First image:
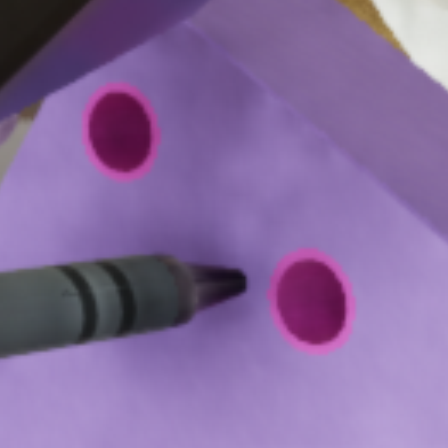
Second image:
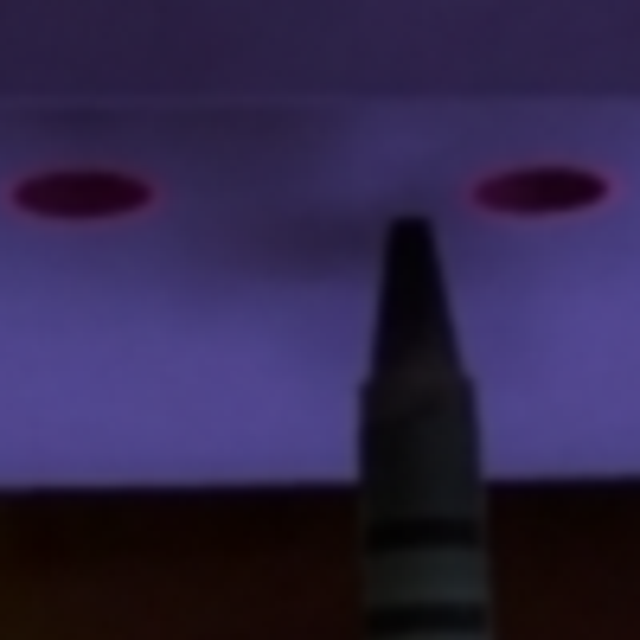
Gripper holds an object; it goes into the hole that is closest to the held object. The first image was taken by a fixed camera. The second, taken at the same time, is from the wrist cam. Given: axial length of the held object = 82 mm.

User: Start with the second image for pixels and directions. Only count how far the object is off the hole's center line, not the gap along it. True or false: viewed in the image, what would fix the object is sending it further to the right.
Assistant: True
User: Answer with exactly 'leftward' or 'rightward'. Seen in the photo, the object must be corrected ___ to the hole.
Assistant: rightward
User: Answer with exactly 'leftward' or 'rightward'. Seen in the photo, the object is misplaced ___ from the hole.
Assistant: leftward
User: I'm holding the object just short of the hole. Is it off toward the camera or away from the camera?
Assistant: It's off away from the camera.
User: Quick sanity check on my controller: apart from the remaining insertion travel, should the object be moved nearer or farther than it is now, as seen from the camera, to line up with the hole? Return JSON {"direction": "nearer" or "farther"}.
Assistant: {"direction": "nearer"}
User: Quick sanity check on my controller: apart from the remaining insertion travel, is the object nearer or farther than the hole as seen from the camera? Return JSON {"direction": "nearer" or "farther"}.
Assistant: {"direction": "farther"}
